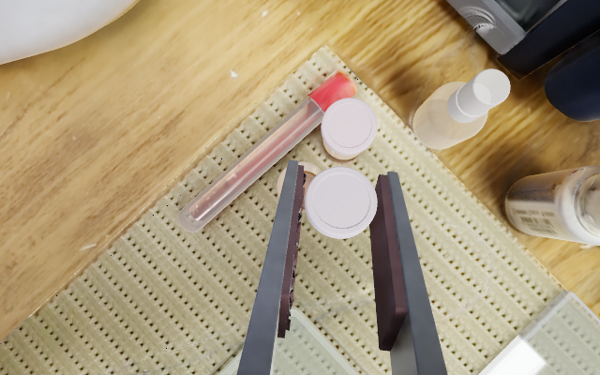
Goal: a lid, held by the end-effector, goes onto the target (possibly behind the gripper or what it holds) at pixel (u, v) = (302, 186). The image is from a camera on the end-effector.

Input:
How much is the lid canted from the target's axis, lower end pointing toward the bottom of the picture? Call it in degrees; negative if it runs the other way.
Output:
+13
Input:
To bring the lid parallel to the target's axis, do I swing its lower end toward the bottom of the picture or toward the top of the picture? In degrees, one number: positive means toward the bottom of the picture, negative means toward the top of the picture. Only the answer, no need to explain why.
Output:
-13
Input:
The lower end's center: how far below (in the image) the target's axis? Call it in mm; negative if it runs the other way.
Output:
+7.9
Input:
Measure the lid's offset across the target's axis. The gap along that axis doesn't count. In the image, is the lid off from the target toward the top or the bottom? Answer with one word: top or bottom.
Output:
bottom
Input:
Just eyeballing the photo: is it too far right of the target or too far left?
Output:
It's too far right.
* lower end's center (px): (339, 204)
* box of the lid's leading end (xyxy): [304, 171, 374, 238]
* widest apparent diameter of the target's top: 51 px
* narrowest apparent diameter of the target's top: 50 px
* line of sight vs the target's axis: 4°
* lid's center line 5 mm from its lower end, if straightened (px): (340, 203)
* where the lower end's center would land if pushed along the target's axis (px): (334, 205)
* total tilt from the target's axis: 13°
